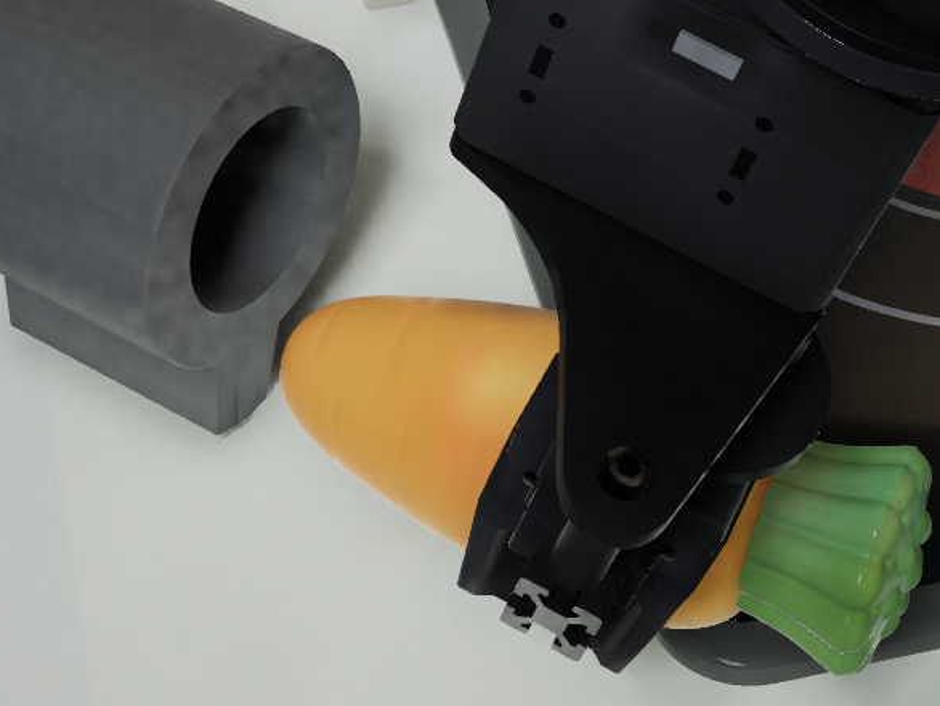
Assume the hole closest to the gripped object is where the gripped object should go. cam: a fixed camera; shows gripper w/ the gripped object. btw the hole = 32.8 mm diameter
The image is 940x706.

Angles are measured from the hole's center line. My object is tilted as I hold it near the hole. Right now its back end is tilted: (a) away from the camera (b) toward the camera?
a
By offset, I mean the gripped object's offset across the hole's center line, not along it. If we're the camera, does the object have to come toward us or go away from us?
away from us
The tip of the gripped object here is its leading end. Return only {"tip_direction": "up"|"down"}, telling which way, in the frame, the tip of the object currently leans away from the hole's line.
{"tip_direction": "down"}
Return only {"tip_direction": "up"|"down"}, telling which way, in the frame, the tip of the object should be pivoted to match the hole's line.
{"tip_direction": "up"}
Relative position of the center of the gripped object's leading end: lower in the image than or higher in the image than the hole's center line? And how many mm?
16.2 mm lower
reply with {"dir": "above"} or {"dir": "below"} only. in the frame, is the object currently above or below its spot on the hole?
{"dir": "below"}
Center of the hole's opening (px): (259, 210)
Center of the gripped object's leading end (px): (288, 350)
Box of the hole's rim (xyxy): [190, 106, 325, 313]
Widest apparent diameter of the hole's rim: 223 px
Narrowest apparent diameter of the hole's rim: 108 px
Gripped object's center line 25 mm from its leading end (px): (450, 409)
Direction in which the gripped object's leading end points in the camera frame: [-0.89, -0.31, 0.32]
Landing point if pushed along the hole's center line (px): (189, 300)
